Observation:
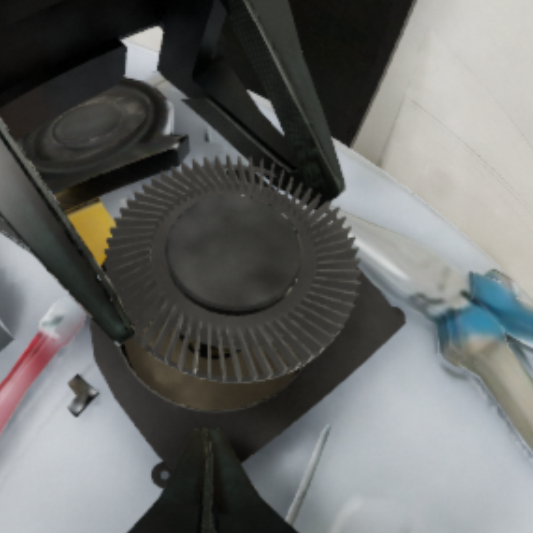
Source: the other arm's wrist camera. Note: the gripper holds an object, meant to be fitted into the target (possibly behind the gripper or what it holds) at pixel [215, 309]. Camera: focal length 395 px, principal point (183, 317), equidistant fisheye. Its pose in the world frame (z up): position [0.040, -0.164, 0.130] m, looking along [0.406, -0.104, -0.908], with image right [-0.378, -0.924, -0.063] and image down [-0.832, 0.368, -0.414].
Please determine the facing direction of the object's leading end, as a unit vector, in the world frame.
[0.03, -0.01, -1.00]
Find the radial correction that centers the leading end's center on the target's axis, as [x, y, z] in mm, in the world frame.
[1.9, 3.3, 0.0]
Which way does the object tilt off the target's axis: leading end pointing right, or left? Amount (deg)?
left, 1°
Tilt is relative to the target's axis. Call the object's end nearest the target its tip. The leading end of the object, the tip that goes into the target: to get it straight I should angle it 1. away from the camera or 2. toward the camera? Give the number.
2
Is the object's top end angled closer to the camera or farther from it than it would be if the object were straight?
It's angled closer to the camera.
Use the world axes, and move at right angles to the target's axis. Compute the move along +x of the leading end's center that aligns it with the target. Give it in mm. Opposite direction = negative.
2
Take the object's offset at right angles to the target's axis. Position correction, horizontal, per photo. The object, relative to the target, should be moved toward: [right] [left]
Left
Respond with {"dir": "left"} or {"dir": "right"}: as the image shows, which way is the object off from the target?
{"dir": "right"}
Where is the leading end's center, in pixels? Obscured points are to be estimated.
(233, 257)
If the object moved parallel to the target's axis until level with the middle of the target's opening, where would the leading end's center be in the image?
(228, 310)
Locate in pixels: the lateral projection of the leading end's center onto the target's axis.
(217, 256)
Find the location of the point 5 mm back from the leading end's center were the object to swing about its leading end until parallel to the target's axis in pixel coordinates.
(234, 245)
